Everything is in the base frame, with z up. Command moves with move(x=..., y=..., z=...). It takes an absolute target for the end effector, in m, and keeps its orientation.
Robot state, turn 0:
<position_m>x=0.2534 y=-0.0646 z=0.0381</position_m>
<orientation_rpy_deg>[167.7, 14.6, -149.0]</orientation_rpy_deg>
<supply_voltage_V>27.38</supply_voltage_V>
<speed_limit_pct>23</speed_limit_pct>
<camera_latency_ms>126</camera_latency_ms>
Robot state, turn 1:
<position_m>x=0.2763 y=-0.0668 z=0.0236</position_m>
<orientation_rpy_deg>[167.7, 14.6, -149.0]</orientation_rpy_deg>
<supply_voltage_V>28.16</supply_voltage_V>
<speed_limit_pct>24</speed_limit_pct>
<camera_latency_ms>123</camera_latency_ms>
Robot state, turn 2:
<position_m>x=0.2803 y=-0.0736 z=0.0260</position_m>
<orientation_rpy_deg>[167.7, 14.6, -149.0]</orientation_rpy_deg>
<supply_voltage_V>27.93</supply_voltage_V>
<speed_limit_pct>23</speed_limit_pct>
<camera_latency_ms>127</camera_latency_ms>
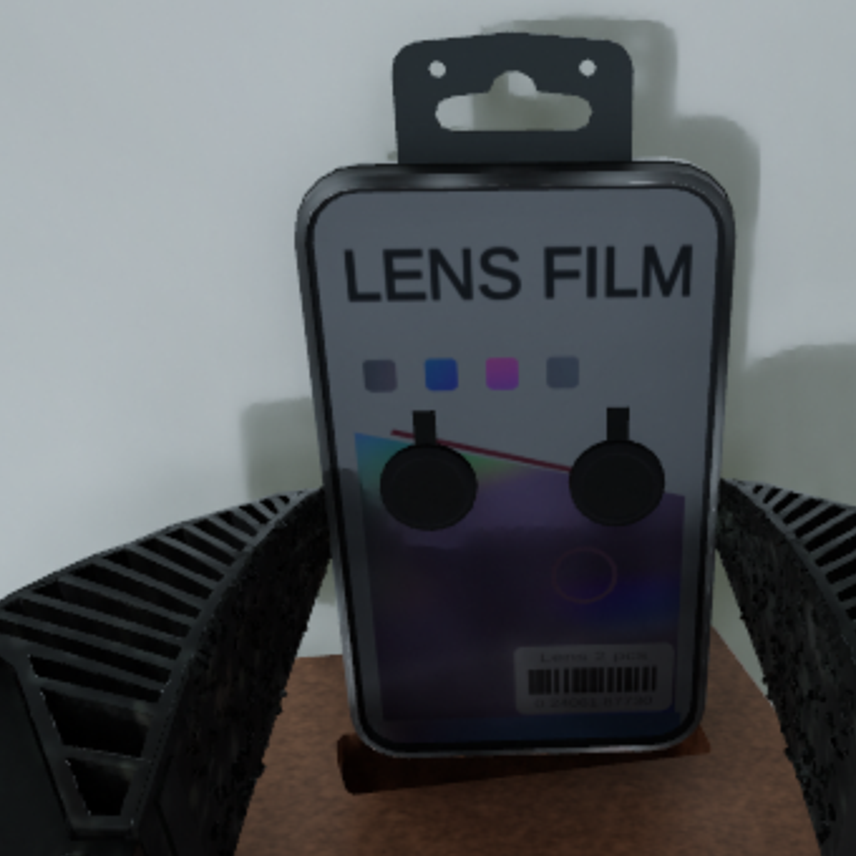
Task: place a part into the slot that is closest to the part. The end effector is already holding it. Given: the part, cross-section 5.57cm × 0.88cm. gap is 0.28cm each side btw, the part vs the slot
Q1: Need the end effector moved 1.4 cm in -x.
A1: move(x=0.2663, y=-0.0736, z=0.0260)
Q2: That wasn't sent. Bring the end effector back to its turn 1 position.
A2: move(x=0.2763, y=-0.0668, z=0.0236)
